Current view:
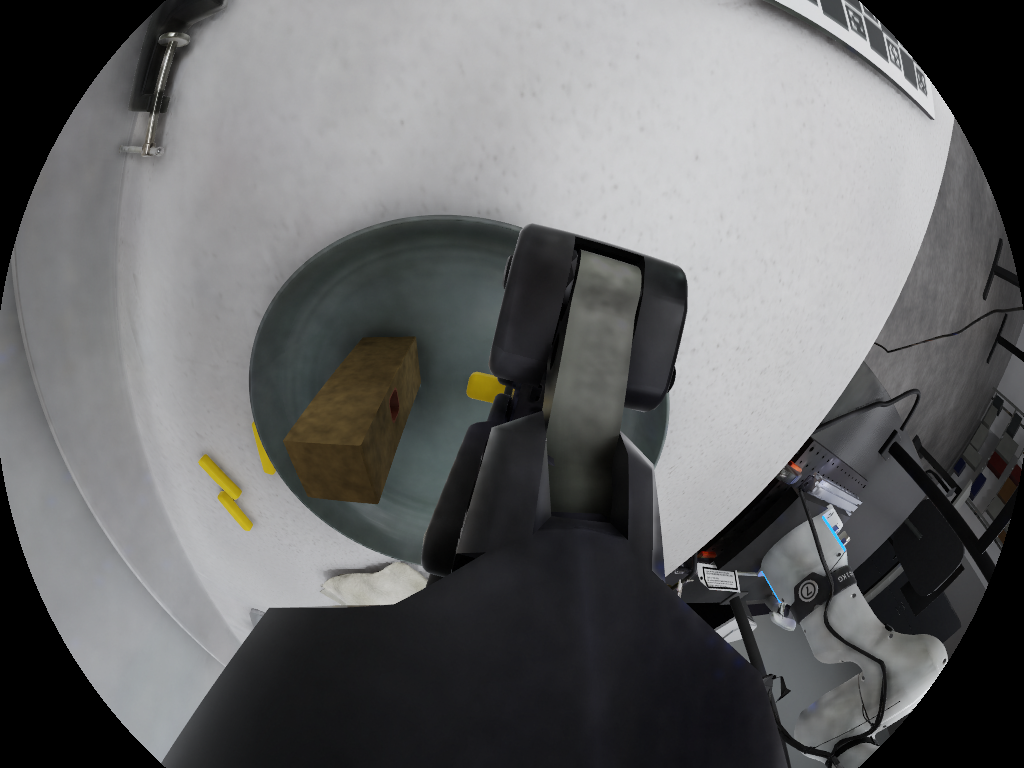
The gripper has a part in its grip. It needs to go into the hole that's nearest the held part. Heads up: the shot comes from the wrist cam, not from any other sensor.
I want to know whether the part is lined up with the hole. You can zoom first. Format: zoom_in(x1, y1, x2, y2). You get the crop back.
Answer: zoom_in(350, 300, 540, 490)
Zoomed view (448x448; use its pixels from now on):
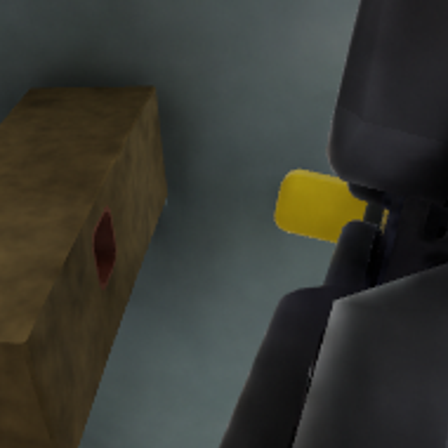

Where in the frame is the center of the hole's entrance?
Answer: [105, 247]

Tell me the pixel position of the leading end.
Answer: [279, 196]

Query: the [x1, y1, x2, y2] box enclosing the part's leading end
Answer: [270, 166, 288, 228]

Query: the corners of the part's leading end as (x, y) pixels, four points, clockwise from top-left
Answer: [288, 166], [277, 216], [270, 228], [281, 174]

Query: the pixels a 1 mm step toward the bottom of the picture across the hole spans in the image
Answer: 5.3

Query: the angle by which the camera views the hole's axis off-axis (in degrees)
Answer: 73

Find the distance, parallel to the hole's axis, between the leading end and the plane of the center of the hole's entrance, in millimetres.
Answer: 32.7 mm

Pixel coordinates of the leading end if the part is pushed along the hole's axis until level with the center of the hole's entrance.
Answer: [110, 196]

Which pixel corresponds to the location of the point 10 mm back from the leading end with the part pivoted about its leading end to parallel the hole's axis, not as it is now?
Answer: [332, 196]

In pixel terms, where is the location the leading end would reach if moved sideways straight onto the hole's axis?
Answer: [277, 249]

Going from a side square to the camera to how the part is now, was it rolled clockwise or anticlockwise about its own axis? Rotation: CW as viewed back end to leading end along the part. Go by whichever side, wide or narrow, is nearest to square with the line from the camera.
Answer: anticlockwise

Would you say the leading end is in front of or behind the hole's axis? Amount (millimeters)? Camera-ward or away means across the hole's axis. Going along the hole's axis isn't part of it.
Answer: 3.4 mm behind

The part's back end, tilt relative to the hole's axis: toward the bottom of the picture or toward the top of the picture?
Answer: down

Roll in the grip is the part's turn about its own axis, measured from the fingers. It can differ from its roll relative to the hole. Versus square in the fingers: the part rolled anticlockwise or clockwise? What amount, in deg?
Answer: 11 degrees clockwise

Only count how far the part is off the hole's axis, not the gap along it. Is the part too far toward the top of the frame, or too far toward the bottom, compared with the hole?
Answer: Too far toward the top

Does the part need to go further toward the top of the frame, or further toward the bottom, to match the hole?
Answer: Further toward the bottom

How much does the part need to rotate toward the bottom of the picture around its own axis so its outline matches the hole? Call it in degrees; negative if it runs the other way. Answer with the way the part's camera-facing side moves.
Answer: +19
